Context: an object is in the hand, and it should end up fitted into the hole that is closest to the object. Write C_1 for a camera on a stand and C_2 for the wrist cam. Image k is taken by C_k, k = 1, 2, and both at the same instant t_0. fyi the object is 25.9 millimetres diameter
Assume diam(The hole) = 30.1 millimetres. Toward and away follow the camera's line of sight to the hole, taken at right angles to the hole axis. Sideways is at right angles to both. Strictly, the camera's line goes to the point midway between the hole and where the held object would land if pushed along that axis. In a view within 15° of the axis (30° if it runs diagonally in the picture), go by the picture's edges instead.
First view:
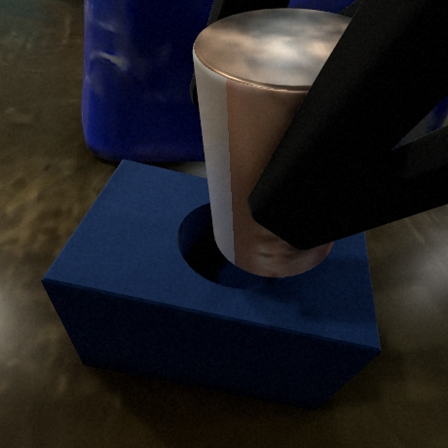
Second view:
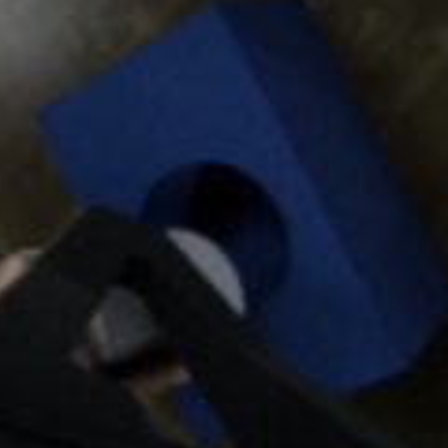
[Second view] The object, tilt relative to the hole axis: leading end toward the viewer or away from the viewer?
toward
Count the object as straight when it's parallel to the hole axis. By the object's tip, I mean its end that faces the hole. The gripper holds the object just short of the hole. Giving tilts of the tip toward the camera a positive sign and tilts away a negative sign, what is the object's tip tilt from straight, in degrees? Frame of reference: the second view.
+3°
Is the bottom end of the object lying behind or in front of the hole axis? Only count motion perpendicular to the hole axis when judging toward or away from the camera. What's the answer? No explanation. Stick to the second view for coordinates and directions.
behind
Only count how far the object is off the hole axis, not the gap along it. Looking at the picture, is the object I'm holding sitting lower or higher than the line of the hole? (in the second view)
lower
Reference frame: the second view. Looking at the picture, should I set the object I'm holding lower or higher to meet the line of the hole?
higher
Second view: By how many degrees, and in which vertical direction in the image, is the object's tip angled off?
10° down
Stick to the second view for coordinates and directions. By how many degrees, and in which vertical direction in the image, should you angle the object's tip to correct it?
10° up
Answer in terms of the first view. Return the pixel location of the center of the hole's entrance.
(238, 240)
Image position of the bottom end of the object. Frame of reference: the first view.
(273, 230)
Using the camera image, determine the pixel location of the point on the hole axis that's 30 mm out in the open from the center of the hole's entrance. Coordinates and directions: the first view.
(265, 123)
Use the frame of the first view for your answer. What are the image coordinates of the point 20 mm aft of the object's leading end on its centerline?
(281, 148)
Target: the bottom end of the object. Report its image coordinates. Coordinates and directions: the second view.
(182, 303)
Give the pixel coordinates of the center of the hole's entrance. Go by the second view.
(210, 244)
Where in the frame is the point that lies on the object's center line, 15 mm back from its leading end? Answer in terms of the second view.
(126, 317)
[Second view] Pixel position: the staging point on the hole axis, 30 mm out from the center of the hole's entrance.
(123, 291)
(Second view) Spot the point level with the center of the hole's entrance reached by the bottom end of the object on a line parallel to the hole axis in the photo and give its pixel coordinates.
(207, 287)
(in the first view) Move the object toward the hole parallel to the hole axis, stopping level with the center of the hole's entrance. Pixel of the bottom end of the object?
(263, 259)
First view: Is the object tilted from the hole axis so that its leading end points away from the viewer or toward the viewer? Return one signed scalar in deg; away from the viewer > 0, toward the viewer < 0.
+5
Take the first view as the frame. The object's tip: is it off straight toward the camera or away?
Away, by 5°.
